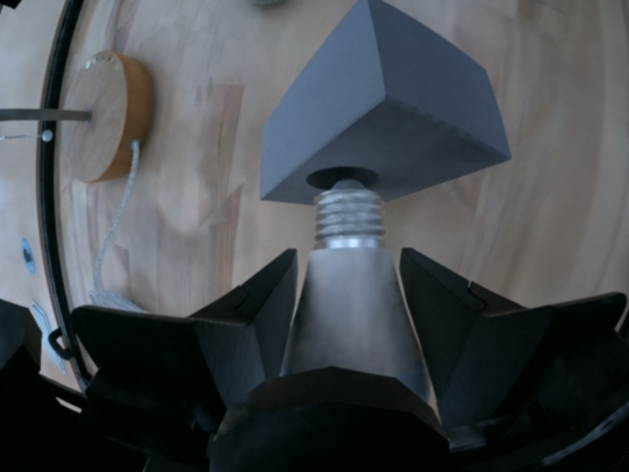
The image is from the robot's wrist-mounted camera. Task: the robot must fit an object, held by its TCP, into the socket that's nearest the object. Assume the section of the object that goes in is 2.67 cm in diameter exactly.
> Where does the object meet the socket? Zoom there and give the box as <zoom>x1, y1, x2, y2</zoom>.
<zoom>170, 130, 500, 460</zoom>
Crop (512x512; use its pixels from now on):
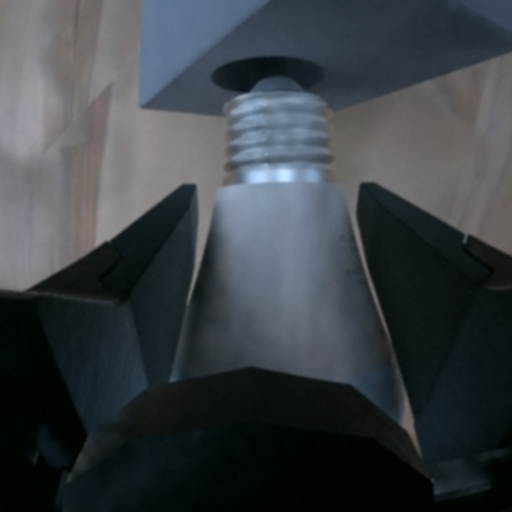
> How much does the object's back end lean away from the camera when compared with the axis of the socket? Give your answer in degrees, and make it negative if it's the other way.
-1
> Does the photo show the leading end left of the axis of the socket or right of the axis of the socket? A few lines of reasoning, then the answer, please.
Leading end at [276, 78], socket at [268, 77]
Gap along the axis ≈ 0.2 mm
Pushed straight in, it lands at [276, 77]
Its miss has a component of 8.1 px right
Scale that way ≈ 4.05 px/mm
Offset = 8.1 / 4.05 = 2.0 mm
So: right
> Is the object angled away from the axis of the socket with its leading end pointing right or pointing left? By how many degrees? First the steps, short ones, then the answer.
Leading end at [276, 78]
50 mm back along its center line: [281, 285]
If it were straight, that would be at [282, 285]
The difference has a component of 0.8 px left
At about 4.28 px/mm, that's 0.8 / 4.28 = 0.2 mm
Its back end leans asin(0.2 / 50) = 0° that way
So: 0 deg
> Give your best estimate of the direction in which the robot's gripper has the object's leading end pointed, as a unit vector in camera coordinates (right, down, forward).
[-0.01, -0.99, 0.16]
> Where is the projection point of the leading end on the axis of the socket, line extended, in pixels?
[268, 77]
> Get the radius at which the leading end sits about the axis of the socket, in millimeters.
2.1
